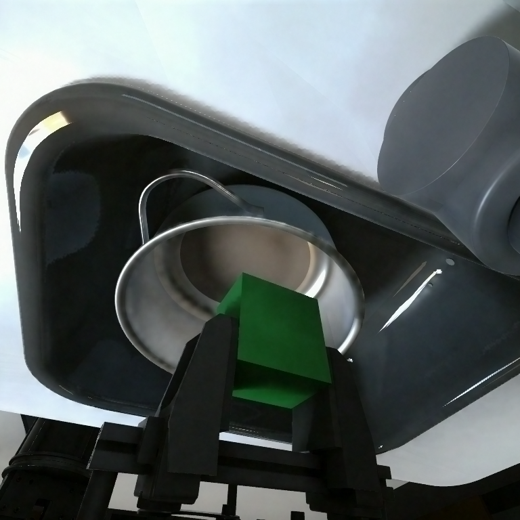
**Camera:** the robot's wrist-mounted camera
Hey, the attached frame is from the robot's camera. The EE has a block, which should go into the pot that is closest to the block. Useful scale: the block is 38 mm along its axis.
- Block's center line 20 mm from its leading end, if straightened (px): (267, 339)
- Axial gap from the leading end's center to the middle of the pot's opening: 5 mm
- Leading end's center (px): (266, 303)
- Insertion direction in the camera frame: [0.01, -0.60, 0.80]
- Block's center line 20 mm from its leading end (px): (267, 343)
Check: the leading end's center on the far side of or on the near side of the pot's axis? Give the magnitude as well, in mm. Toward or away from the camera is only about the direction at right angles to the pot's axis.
20 mm to the near side
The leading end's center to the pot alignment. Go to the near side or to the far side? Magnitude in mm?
20 mm to the far side
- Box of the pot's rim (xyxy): [121, 224, 358, 386]
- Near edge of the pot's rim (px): (240, 223)
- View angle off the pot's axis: 49°
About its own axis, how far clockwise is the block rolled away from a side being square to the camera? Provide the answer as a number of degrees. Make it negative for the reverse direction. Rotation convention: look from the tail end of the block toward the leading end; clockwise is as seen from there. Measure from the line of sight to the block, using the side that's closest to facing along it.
+30
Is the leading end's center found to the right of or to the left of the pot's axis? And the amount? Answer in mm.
12 mm right
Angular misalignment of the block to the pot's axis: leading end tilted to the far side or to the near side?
Near side
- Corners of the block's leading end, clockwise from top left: (242, 272), (317, 299), (285, 329), (217, 307)
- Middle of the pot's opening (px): (240, 324)
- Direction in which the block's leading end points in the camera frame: [0.00, -0.69, 0.72]
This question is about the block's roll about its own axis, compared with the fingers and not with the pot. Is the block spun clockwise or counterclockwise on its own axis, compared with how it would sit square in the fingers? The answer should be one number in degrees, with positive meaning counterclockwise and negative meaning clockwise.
0
